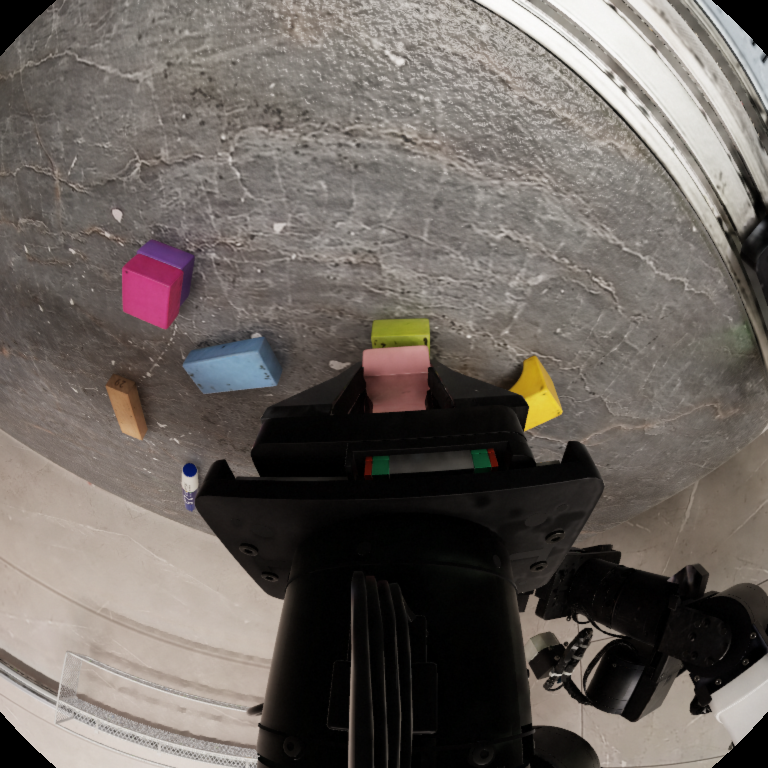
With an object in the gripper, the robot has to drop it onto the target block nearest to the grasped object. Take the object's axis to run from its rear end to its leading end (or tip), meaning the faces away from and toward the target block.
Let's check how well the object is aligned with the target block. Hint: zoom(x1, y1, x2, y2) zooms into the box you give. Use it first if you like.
zoom(300, 270, 500, 470)
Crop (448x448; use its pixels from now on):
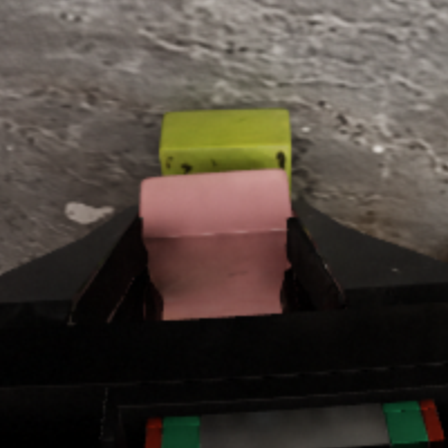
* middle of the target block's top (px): (231, 242)
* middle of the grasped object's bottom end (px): (221, 249)
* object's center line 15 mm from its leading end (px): (224, 306)
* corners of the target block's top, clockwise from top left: (157, 149), (291, 145), (290, 318), (182, 320)
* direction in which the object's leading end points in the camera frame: [-0.02, -0.86, 0.52]
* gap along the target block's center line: 11 mm
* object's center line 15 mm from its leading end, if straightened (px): (219, 298)
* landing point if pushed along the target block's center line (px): (222, 217)
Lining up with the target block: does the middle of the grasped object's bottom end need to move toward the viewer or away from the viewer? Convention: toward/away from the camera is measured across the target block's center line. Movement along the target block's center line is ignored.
away
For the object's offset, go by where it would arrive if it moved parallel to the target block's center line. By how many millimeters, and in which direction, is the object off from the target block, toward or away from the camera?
9 mm toward the camera
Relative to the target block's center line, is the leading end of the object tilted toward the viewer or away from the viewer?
toward
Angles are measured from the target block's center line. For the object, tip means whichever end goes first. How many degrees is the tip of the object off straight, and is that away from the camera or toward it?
12°, toward the camera
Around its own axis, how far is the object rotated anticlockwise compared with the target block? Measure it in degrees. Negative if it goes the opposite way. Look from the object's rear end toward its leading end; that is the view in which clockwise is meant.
0
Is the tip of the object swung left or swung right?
It's swung left.
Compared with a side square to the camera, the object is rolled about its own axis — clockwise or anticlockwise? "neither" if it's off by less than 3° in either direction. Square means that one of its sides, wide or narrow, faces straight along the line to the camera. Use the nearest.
neither
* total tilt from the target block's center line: 13°
